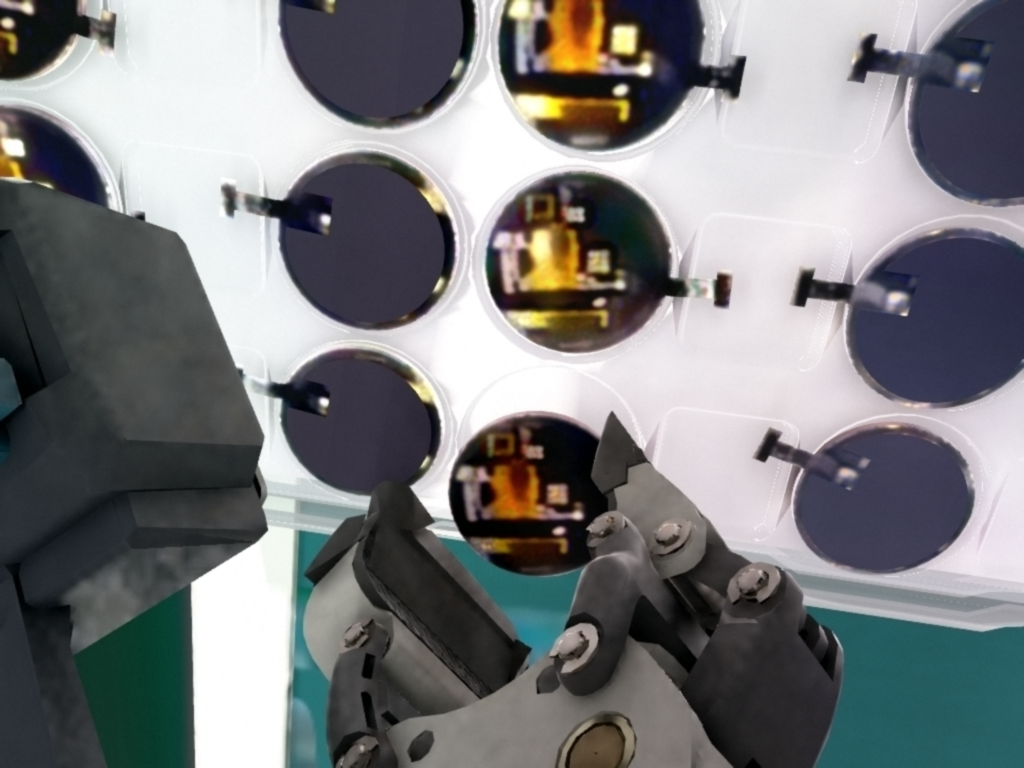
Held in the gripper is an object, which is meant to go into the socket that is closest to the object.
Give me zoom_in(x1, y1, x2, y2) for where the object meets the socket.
zoom_in(380, 290, 720, 630)
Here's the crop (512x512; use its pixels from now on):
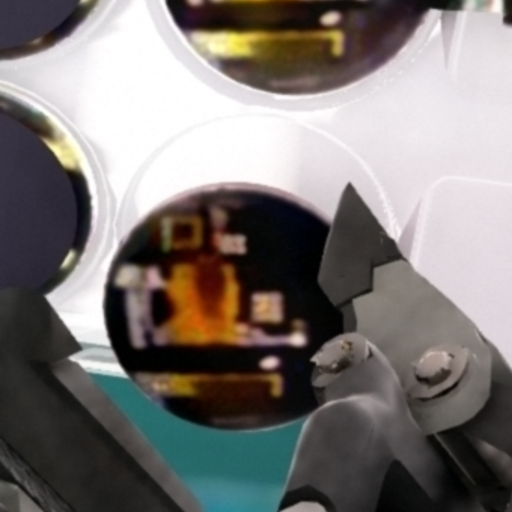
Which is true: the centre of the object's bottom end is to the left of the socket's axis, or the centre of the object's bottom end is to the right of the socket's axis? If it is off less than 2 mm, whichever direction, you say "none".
none
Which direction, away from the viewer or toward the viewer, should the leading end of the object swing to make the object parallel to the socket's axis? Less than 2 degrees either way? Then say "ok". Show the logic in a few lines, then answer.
Leading end at (237, 306)
10 mm back along its center line: (233, 333)
If it were straight, that would be at (232, 338)
The difference has a component of 4.7 px toward the viewer
At about 5.21 px/mm, that's 4.7 / 5.21 = 0.9 mm
Its back end leans asin(0.9 / 10) = 5° that way, so its leading end points away from the viewer
Answer: Toward
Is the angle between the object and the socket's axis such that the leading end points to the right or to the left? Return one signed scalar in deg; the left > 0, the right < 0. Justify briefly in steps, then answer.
Leading end at (237, 306)
10 mm back along its center line: (233, 333)
If it were straight, that would be at (232, 338)
The difference has a component of 0.4 px to the right
At about 6.14 px/mm, that's 0.4 / 6.14 = 0.1 mm
Its back end leans asin(0.1 / 10) = 1° that way, so its leading end points to the left
Answer: 1
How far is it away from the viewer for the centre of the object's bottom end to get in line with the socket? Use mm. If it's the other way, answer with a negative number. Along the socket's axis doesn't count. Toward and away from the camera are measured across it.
-5.0
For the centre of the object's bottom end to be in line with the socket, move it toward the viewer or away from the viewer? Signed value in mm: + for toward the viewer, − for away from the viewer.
5.0
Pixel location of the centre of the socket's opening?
(255, 243)
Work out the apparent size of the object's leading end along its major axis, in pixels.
269
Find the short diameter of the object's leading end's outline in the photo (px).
242
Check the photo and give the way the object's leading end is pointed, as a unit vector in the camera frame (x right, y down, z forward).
[0.09, -0.32, 0.94]
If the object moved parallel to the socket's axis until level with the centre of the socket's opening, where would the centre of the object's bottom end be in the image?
(243, 266)
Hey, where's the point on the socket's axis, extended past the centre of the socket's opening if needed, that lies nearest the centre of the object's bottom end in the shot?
(250, 282)
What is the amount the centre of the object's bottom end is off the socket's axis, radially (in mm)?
5.2
